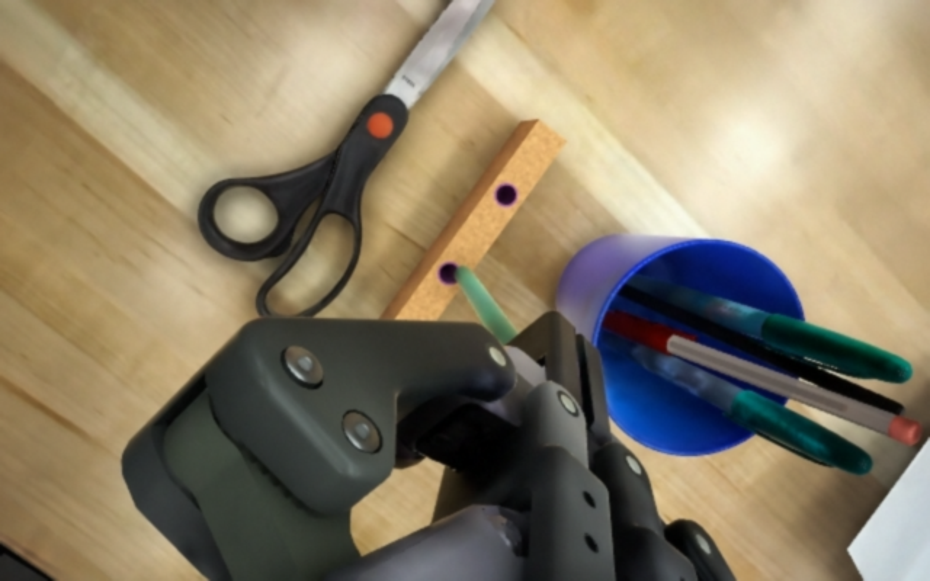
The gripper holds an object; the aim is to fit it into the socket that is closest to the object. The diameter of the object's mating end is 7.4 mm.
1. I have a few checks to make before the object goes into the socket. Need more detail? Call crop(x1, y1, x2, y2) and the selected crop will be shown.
crop(390, 200, 540, 350)
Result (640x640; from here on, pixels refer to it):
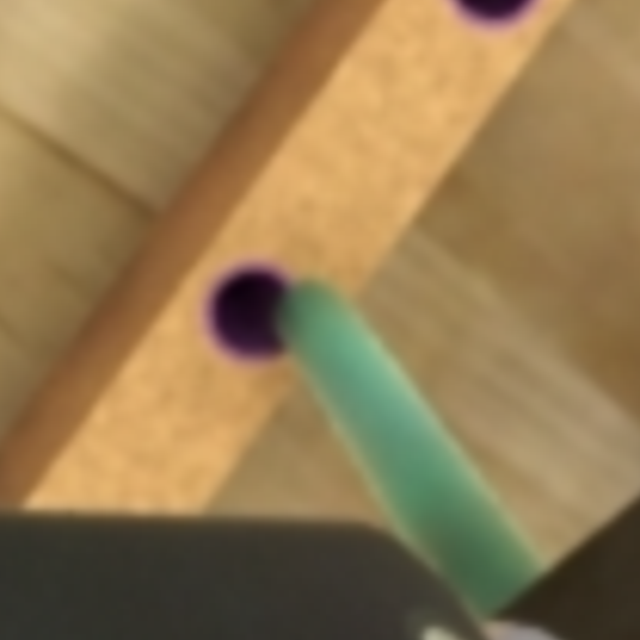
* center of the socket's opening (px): (253, 312)
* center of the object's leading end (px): (310, 313)
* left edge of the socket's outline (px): (212, 313)
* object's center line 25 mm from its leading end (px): (344, 363)
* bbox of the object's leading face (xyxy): [273, 277, 346, 350]
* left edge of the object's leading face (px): (273, 314)
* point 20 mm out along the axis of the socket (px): (275, 350)
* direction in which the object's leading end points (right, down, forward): [-0.13, -0.20, 0.97]
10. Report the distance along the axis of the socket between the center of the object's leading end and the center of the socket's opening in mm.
Unclear from nearly end-on: probably 0 to 16 mm. A side view would settle it.
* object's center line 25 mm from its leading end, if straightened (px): (342, 362)
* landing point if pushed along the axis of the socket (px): (307, 309)
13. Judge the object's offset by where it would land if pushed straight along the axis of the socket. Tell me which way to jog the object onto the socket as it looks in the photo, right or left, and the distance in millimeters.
Left, 5 millimeters
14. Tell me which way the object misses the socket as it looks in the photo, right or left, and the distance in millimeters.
Right, 5 millimeters
